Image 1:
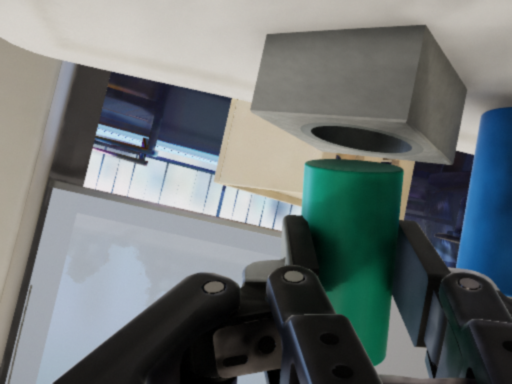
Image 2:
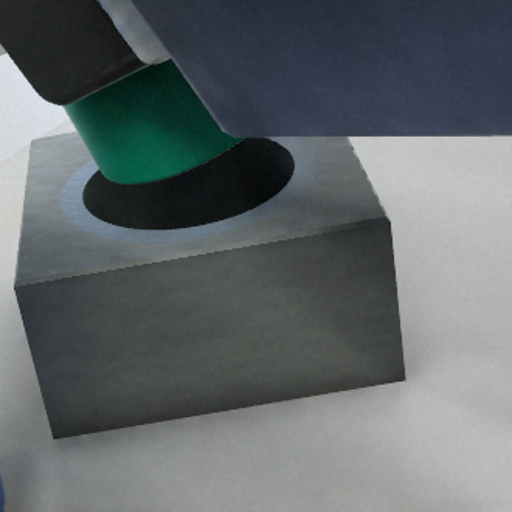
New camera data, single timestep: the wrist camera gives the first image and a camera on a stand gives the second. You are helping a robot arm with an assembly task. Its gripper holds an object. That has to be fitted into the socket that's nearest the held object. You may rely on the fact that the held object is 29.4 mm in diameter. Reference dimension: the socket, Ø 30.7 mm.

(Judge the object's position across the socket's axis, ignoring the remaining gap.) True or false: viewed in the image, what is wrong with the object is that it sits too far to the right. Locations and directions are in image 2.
True
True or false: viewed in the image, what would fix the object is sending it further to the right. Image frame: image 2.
False
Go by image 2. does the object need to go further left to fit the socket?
yes
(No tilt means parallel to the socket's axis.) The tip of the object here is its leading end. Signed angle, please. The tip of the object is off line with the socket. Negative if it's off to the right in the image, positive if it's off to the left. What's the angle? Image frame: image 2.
-17°
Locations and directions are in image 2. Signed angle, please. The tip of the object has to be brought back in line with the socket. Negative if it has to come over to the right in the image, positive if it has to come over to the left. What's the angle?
17°
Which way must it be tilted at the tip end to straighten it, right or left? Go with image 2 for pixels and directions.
left
